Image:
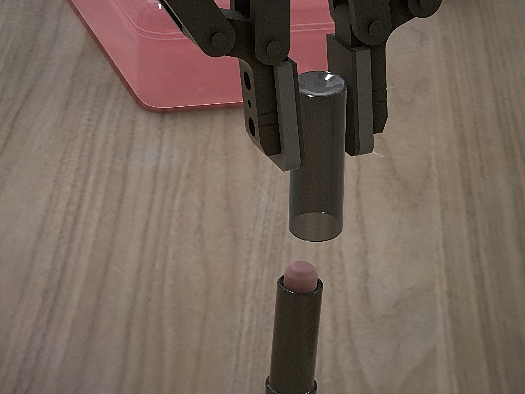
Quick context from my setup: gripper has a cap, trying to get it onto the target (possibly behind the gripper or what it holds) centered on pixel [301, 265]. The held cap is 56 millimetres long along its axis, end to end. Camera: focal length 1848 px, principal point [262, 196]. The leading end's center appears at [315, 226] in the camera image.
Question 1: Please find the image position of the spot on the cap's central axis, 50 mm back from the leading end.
[318, 100]
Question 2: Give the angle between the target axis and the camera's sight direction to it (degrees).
61°
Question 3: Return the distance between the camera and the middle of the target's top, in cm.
63.6 cm
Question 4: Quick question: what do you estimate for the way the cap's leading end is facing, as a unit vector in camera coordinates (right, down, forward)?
[0.00, 0.84, 0.54]
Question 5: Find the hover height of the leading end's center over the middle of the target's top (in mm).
13.1 mm
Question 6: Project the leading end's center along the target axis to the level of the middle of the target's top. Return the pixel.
[312, 260]
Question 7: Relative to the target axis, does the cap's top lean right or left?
Left
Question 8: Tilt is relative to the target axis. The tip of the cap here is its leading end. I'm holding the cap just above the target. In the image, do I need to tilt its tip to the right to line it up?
No
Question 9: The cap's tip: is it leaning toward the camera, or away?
away
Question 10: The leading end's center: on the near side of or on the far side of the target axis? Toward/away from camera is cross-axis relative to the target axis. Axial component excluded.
Far side
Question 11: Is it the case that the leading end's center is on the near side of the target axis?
No
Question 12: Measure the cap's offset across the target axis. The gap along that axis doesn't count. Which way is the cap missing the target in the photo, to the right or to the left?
It's missing it to the right.
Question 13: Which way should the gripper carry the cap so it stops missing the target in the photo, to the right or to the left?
It should carry it to the left.
